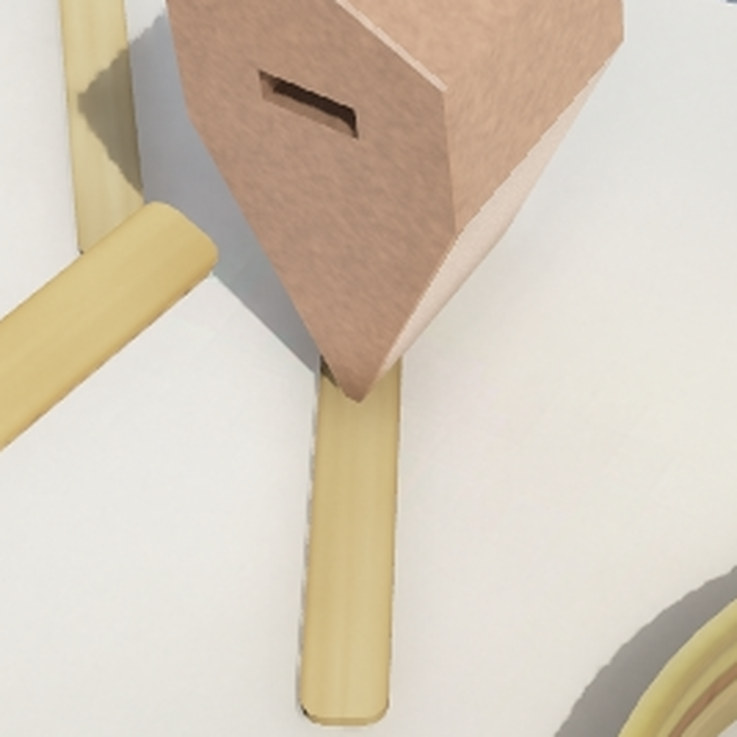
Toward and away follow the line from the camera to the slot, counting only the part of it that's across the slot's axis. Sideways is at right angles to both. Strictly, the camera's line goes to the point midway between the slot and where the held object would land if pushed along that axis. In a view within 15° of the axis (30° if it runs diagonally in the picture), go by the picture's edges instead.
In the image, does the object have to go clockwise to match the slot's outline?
No.

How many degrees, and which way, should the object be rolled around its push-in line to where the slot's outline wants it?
22° counterclockwise.

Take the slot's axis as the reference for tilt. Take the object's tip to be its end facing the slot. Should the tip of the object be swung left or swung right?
It should be swung left.

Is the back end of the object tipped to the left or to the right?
left

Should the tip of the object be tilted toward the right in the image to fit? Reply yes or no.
no

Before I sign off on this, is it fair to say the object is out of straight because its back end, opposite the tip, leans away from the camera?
No

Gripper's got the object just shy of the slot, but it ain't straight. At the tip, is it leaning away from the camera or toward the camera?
Away
